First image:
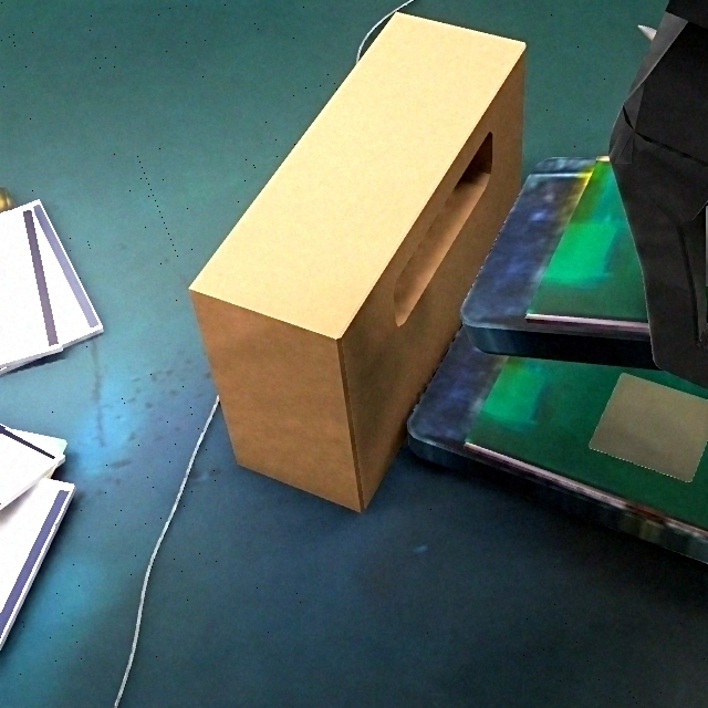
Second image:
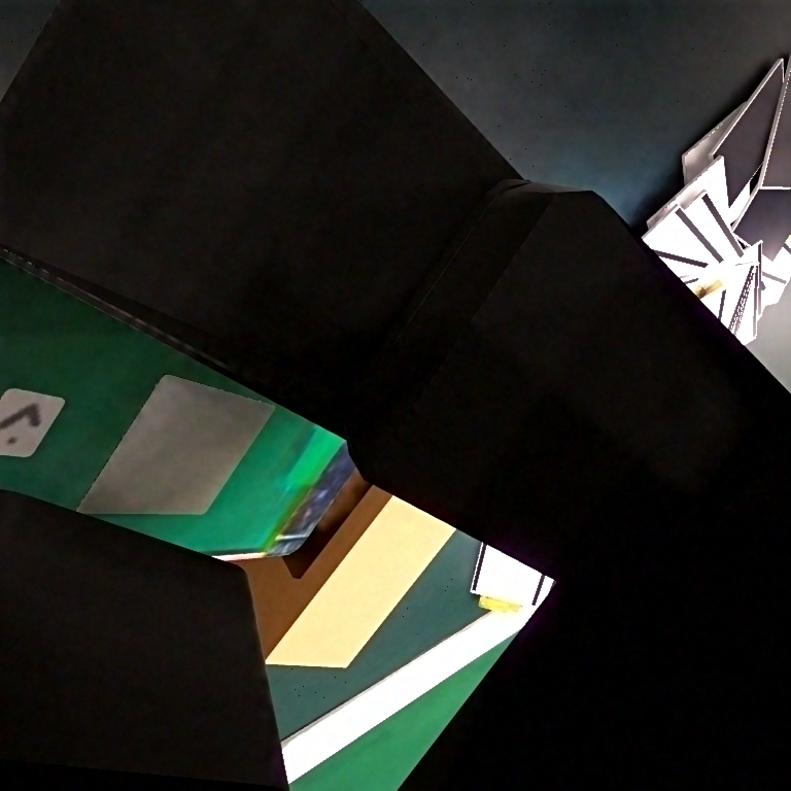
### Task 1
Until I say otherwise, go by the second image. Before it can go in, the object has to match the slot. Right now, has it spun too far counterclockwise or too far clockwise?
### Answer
counterclockwise
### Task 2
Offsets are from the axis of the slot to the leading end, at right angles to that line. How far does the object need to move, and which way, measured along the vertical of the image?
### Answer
8 mm toward the bottom
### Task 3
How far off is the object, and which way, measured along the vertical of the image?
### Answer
8 mm toward the top
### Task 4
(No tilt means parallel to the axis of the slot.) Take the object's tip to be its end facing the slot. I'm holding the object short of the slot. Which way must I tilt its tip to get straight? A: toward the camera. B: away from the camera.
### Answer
A
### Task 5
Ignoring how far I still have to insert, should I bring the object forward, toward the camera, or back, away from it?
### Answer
I should bring it back.
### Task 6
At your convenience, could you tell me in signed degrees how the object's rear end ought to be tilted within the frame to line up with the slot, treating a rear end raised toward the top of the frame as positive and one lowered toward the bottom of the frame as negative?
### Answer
+8°
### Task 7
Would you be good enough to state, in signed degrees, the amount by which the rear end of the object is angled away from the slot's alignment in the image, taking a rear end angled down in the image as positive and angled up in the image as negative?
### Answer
+8°
